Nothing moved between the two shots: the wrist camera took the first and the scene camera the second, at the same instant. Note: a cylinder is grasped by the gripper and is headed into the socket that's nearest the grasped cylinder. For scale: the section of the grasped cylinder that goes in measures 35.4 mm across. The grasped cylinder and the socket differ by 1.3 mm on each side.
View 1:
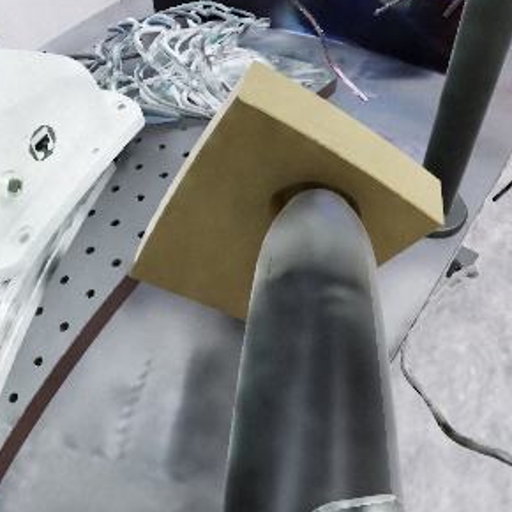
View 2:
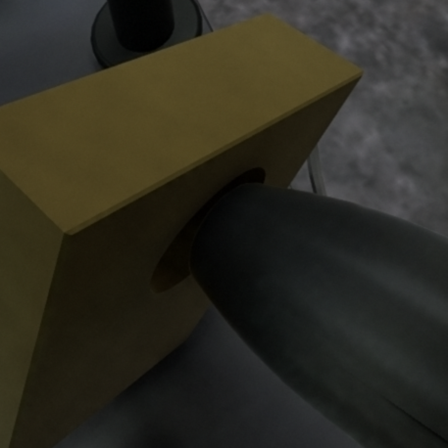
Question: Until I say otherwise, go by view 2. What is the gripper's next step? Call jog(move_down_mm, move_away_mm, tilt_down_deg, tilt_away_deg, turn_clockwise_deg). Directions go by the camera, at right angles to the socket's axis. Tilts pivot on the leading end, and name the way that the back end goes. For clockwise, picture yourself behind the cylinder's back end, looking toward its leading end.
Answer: jog(2.8, 3.7, 7, 13, 0)
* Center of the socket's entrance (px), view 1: (313, 217)
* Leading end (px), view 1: (317, 215)
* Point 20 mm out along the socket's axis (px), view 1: (307, 254)
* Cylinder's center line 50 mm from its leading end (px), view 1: (316, 298)
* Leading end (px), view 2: (223, 230)
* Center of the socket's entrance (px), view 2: (208, 233)
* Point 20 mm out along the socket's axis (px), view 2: (276, 291)
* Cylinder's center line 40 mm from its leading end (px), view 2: (397, 337)
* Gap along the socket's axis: 0.0031 m
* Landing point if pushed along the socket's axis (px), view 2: (213, 222)
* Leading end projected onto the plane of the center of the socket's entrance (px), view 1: (318, 210)
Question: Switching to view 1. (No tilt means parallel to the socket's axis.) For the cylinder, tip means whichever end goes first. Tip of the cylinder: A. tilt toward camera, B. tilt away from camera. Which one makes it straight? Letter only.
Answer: A
